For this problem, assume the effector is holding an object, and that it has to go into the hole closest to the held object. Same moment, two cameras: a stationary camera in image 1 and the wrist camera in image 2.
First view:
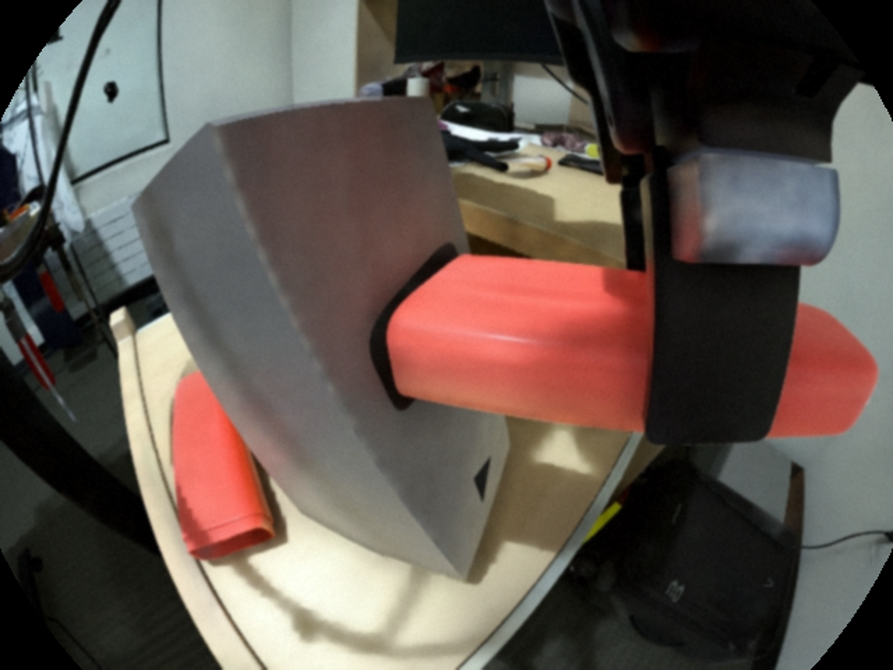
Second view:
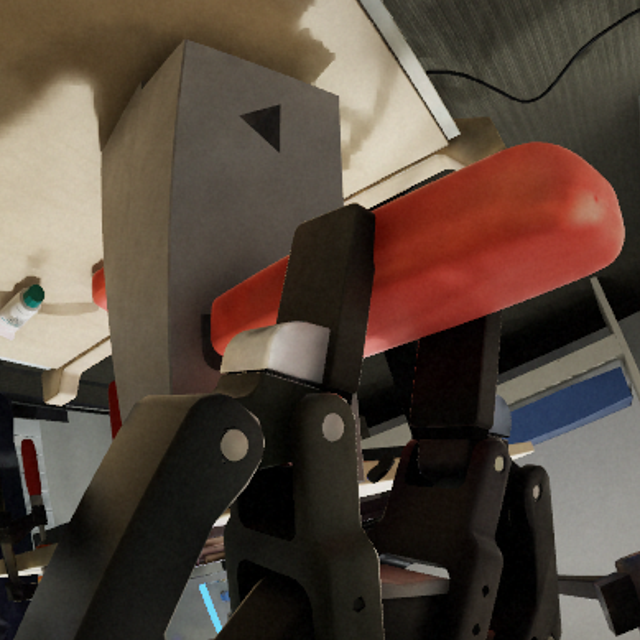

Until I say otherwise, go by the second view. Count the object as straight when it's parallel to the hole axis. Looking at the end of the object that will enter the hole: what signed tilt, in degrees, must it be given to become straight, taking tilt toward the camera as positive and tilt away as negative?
-2°

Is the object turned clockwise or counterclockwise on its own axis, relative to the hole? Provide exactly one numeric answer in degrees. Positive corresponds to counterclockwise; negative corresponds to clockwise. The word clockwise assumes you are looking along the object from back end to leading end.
-8

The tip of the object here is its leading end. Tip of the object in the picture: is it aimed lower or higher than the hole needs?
lower

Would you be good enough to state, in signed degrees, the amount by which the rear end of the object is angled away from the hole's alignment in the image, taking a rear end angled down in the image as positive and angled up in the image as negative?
-7°

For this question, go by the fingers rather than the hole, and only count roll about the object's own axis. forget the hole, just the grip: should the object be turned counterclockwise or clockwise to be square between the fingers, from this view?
clockwise
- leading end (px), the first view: [438, 313]
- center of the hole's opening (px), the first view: [430, 314]
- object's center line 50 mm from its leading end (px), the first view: [665, 339]
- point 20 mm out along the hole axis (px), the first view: [516, 313]
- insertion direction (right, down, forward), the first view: [-0.91, -0.01, 0.42]
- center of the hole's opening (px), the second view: [270, 336]
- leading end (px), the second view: [273, 336]
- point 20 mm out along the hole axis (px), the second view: [309, 327]
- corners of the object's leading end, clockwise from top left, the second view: [210, 291], [328, 318], [331, 376], [208, 357]
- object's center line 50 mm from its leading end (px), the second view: [391, 284]
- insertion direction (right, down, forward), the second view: [-0.76, 0.19, 0.62]
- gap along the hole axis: 0.002 m
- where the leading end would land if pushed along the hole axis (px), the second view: [270, 337]
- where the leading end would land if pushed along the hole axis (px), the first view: [430, 313]
